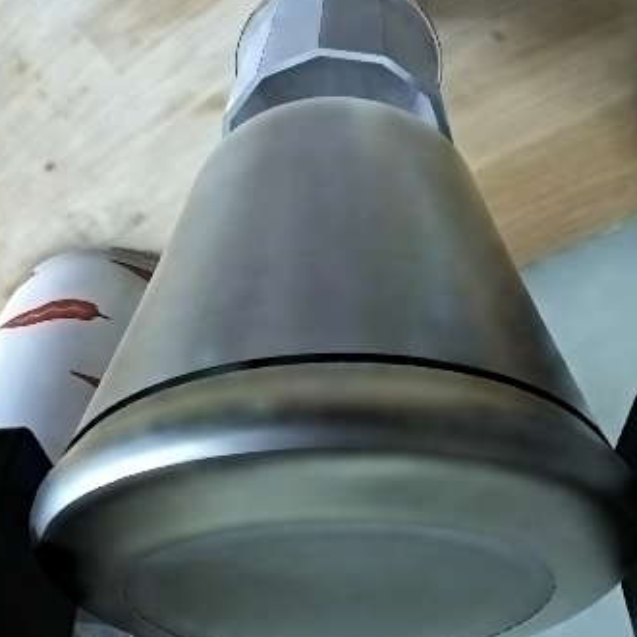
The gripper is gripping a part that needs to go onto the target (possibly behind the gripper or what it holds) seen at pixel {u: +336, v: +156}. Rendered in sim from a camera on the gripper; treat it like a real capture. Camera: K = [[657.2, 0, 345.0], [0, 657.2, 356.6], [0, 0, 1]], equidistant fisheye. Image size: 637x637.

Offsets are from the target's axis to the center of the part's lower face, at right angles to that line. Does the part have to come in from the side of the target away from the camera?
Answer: Yes

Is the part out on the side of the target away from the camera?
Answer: Yes

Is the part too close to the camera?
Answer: No.
